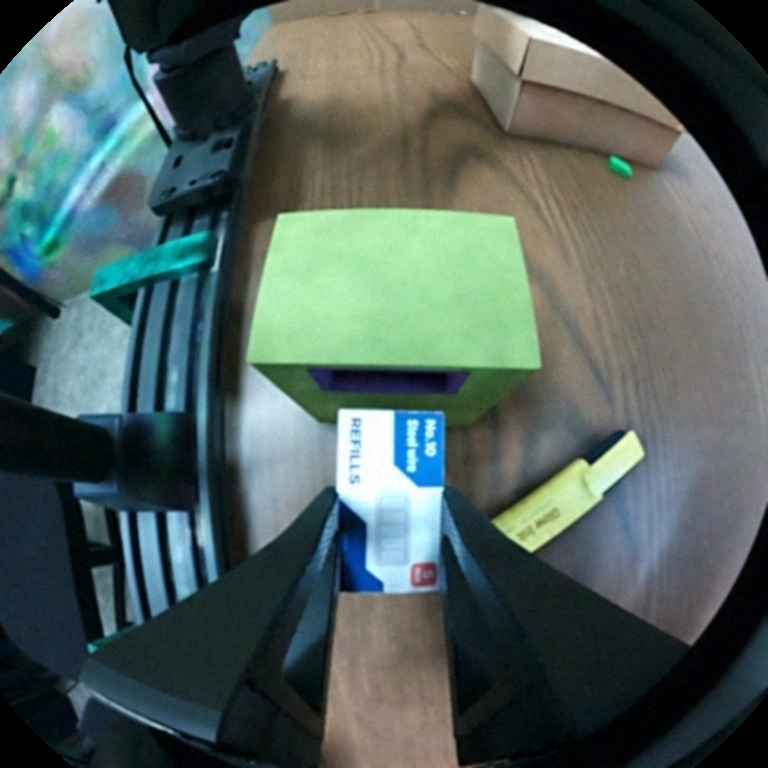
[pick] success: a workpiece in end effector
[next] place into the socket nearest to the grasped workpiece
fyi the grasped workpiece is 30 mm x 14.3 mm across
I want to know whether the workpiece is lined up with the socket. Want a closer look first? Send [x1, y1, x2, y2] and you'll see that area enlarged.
[190, 350, 490, 650]
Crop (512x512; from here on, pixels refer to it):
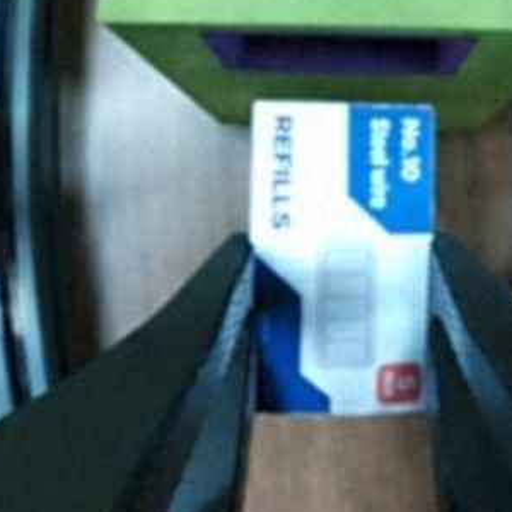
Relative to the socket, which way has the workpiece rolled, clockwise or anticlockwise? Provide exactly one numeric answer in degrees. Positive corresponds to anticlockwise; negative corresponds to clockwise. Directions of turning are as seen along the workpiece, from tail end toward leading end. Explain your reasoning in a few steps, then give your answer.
Across its leading end, its midline runs from (256, 106) to (424, 111)
Matched to the socket, that would run from (257, 108) to (425, 110)
So it's rolled about 6° clockwise
Final answer: -6
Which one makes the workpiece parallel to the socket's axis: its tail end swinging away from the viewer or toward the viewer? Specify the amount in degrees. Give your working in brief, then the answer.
Leading end at (341, 109)
50 mm back along its center line: (337, 386)
If it were straight, that would be at (333, 390)
The difference has a component of 4.4 px away from the viewer
At about 1.53 px/mm, that's 4.4 / 1.53 = 2.9 mm
Its tail end leans asin(2.9 / 50) = 3° that way, so its leading end points toward the viewer
Final answer: Toward, 3 degrees
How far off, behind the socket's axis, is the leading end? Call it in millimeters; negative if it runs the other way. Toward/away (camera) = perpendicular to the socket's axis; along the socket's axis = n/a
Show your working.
Leading end at (341, 109), socket at (339, 55)
Gap along the axis ≈ 6.2 mm
Pushed straight in, it lands at (342, 75)
Its miss has a component of 20.3 px away from the viewer
Scale that way ≈ 1.59 px/mm
Offset = 20.3 / 1.59 = 12.8 mm
Final answer: +12.8
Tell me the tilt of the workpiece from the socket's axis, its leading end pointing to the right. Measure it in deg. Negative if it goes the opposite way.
-1
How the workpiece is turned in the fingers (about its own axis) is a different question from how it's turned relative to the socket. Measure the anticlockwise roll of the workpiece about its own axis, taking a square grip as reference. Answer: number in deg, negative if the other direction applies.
-4
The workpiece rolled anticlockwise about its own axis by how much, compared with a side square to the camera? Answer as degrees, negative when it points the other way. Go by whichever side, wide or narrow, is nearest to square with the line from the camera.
-5
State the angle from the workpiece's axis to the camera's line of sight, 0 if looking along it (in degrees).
82 degrees
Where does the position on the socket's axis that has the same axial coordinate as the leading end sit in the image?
(338, 93)
